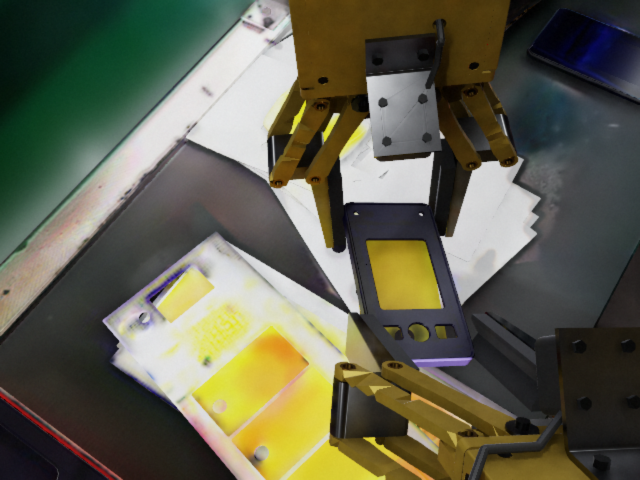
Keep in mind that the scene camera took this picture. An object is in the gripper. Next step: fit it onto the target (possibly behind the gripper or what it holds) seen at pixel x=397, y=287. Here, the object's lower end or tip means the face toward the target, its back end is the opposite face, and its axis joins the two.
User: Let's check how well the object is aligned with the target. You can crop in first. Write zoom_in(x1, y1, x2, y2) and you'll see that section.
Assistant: zoom_in(190, 120, 550, 480)
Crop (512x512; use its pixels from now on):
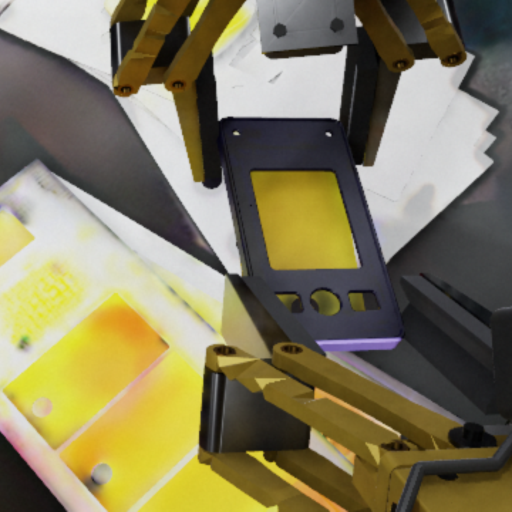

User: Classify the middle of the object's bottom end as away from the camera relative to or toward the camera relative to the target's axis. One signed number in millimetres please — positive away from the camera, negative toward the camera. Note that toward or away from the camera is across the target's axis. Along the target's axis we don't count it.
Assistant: -7

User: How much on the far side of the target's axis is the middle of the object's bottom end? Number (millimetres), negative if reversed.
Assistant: -7

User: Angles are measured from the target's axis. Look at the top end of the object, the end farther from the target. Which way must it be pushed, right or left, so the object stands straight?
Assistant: Left

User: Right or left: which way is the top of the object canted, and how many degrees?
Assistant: Right, 12.6 degrees

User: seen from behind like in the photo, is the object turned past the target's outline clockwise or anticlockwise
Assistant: anticlockwise

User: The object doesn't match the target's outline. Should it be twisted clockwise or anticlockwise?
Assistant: clockwise

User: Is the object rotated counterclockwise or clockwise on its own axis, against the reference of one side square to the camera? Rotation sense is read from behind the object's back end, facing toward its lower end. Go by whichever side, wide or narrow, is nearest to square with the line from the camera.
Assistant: counterclockwise

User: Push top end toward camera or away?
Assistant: toward
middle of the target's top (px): (294, 238)
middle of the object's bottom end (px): (301, 230)
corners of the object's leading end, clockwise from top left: (213, 125), (337, 127), (403, 350), (258, 354)
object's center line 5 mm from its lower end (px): (305, 222)
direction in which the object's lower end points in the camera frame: [-0.17, 0.64, 0.75]
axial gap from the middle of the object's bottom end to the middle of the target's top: 21 mm
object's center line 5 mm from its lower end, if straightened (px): (302, 224)
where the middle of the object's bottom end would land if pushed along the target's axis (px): (300, 255)
